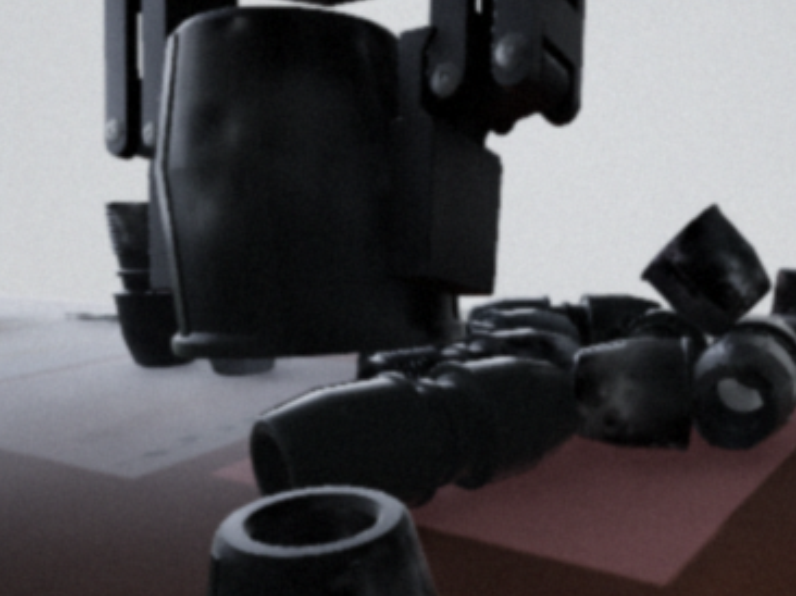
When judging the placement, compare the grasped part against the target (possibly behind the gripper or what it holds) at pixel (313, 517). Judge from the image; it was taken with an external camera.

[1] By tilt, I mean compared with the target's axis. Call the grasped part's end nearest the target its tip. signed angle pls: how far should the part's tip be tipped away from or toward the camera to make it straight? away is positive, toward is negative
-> +6°

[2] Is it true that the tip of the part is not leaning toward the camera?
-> No

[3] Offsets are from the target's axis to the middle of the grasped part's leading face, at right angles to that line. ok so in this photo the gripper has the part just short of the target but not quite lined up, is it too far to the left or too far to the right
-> too far to the right

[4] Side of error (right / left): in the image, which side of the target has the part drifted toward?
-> Right

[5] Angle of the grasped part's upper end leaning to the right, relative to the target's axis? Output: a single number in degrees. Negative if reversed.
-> 0

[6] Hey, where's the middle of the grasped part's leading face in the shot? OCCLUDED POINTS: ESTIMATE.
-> (326, 344)

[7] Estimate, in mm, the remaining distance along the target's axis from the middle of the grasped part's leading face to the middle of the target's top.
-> 31.7 mm

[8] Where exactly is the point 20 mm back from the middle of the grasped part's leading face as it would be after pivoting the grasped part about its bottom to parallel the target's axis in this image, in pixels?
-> (313, 218)

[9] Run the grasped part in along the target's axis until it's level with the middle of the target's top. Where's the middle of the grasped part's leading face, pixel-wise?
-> (345, 517)
